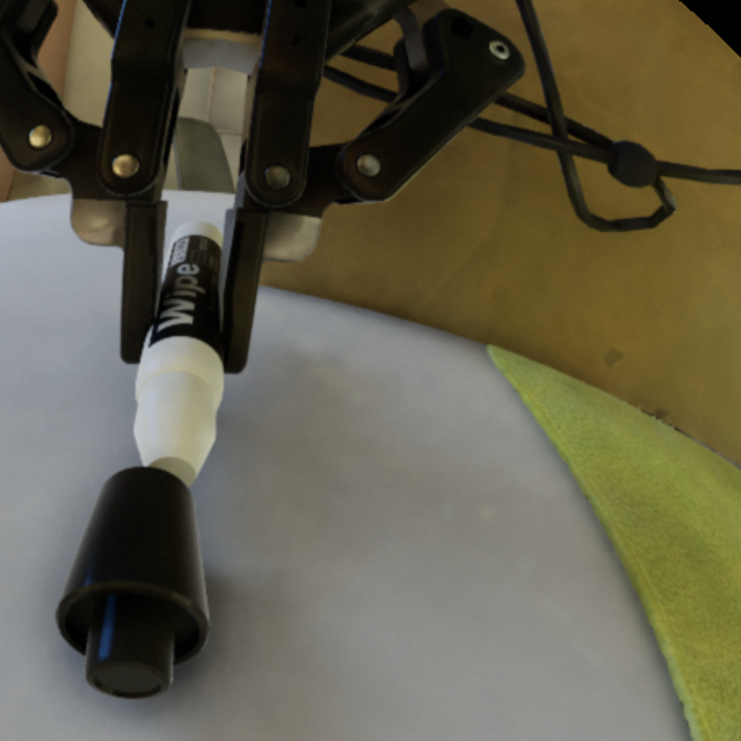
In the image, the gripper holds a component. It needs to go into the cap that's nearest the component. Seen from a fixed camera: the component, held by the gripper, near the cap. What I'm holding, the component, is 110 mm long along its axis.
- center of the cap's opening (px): (146, 505)
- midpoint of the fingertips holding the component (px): (184, 355)
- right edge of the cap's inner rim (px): (192, 511)
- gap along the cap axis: 4.7 mm
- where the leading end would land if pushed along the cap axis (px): (169, 493)

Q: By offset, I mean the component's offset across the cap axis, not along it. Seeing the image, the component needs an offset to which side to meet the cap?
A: The left

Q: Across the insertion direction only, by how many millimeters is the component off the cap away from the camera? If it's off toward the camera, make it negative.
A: -3.0 mm

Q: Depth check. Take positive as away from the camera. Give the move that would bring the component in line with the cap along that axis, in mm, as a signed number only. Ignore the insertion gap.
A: +3.0

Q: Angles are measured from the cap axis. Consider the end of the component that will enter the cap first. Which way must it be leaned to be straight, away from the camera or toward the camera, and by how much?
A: Toward the camera, 10.1°

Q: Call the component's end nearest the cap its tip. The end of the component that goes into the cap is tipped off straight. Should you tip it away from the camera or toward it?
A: toward
